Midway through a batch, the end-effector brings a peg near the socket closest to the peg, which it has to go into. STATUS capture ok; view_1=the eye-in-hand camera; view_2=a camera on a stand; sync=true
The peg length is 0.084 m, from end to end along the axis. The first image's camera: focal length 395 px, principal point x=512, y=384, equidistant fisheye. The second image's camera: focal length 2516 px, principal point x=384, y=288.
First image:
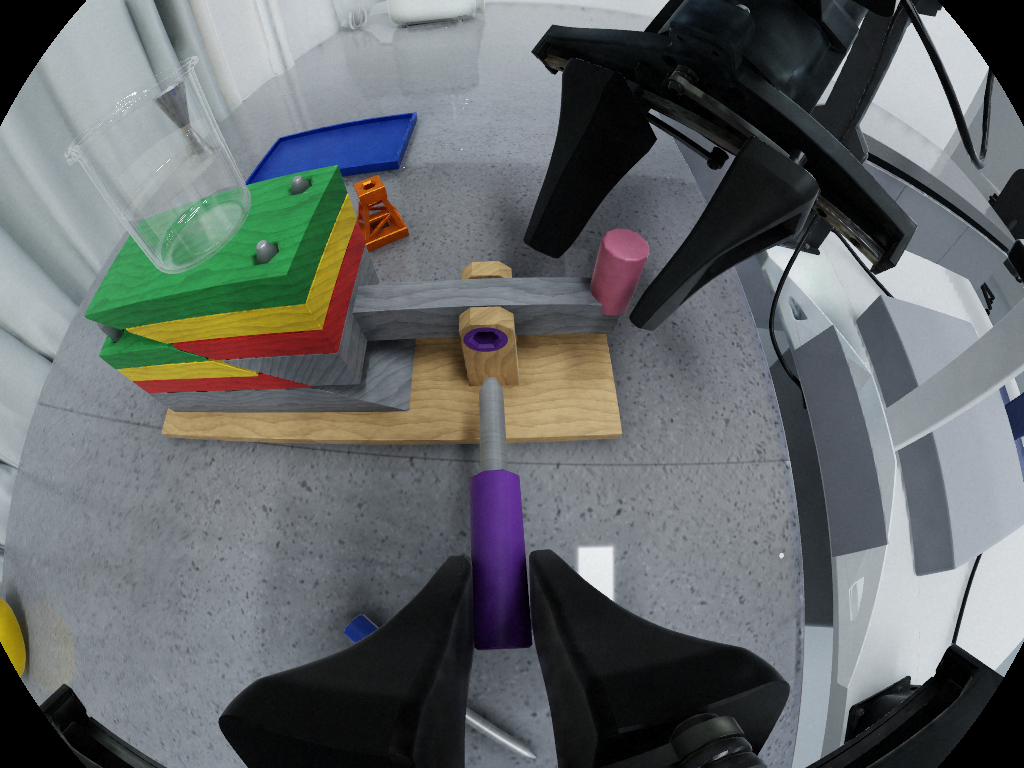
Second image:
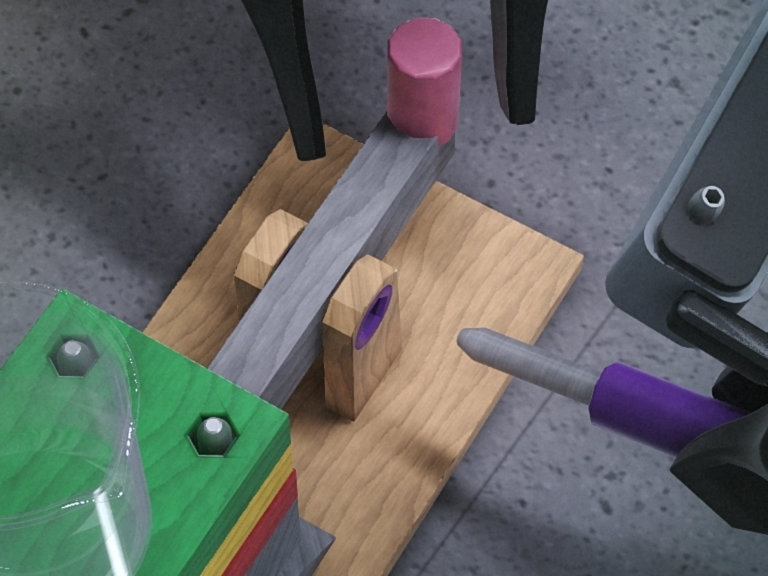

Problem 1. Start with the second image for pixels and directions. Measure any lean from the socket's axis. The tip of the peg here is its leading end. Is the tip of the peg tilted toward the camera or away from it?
away

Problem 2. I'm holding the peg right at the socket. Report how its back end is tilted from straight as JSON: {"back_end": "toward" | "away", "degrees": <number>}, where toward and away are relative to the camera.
{"back_end": "toward", "degrees": 9}

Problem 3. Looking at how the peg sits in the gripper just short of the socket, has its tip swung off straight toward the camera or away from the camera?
Its tip has swung 9° away from the camera.

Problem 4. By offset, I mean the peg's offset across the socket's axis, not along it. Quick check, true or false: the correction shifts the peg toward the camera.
False

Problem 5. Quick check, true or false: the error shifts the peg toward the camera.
True

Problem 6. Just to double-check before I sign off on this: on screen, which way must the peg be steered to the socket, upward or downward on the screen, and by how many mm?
Downward, 5 mm

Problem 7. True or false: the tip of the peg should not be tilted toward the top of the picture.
False

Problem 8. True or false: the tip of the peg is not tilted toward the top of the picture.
True

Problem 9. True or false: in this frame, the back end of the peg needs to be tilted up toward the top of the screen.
False
